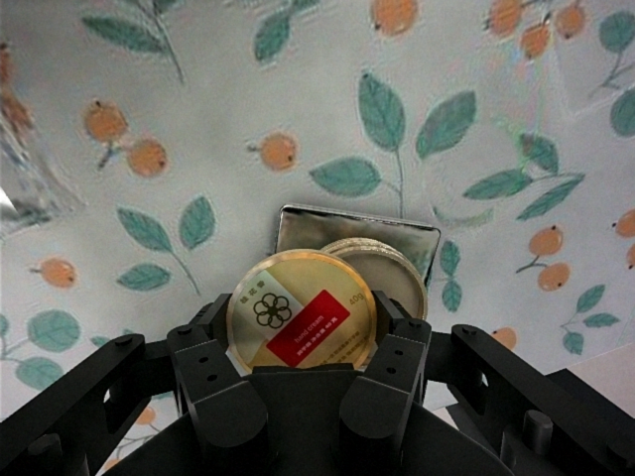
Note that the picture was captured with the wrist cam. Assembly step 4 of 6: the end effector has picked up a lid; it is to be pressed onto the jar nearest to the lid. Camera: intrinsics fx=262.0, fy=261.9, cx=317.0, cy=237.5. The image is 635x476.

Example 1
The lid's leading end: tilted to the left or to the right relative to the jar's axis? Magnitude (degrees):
Left, 1°
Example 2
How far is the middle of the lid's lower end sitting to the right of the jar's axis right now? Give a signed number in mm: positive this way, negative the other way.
-31.4
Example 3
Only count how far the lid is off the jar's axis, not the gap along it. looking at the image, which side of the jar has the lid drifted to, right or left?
left
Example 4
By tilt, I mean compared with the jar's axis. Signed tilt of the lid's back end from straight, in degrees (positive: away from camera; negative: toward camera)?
-4°
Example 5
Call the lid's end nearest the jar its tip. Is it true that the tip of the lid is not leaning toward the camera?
Yes
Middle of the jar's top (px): (362, 313)
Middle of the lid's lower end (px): (303, 319)
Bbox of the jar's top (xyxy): [295, 248, 427, 370]
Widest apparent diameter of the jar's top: 135 px
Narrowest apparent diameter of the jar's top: 119 px
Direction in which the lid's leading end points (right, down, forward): [-0.06, -0.17, 0.98]
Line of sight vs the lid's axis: 27°
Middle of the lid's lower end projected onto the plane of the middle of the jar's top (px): (303, 315)
